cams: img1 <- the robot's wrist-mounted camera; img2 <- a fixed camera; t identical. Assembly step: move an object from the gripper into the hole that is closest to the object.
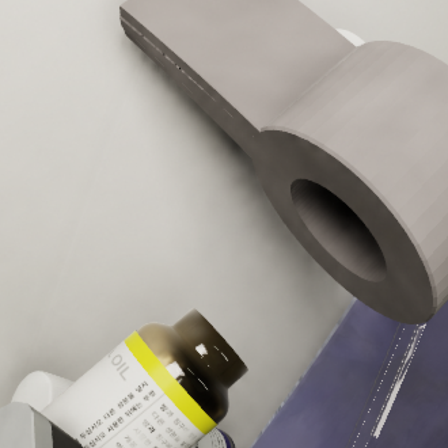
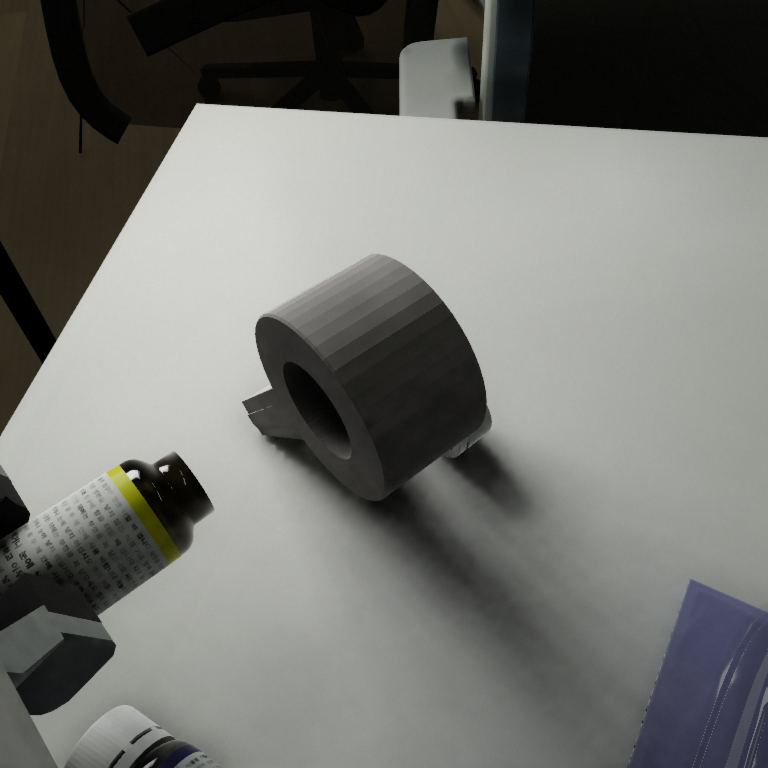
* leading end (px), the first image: (220, 339)
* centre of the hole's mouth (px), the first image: (337, 231)
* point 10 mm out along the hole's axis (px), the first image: (302, 264)
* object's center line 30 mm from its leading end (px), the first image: (100, 441)
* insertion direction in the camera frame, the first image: [0.76, -0.65, 0.05]
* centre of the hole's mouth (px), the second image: (316, 411)
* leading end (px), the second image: (193, 481)
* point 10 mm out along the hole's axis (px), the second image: (281, 434)
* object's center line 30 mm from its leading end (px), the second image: (67, 565)
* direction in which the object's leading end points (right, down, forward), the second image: [0.76, -0.53, 0.37]
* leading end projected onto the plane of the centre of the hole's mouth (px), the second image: (312, 404)
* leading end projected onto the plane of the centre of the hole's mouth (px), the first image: (339, 229)
